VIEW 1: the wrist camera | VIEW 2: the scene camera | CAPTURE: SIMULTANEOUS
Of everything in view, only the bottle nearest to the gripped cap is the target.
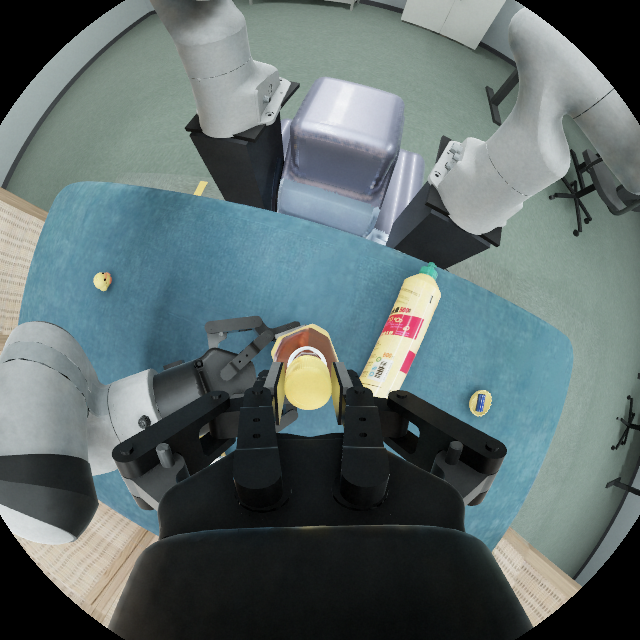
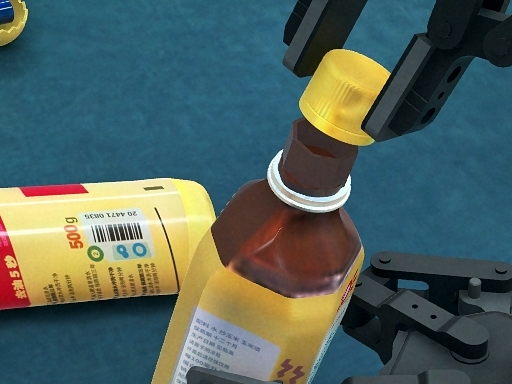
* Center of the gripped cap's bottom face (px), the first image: [308, 376]
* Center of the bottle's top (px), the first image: [307, 371]
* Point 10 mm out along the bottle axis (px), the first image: [308, 373]
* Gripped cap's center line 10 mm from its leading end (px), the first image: [308, 382]
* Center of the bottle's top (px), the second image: [326, 136]
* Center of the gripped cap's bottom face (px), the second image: [335, 119]
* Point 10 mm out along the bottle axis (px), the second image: [334, 114]
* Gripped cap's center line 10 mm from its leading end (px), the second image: [349, 94]
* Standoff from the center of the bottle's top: 6.7 mm
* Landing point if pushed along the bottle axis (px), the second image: [330, 133]
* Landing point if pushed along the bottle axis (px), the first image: [308, 374]
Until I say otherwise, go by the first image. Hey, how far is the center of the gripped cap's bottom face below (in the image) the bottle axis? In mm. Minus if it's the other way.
+2.5
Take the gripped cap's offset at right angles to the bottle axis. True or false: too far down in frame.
True
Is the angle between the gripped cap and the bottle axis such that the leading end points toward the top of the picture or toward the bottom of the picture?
Up
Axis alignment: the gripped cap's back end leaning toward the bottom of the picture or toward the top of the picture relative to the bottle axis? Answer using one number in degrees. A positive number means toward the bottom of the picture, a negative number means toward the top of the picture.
+15
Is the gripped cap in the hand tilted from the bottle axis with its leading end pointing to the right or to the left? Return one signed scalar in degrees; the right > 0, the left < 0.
0
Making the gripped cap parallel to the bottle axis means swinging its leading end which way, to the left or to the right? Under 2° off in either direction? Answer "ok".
ok
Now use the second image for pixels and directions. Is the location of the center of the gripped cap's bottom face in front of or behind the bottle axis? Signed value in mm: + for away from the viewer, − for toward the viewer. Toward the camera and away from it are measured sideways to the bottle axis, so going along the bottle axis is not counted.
+2.3
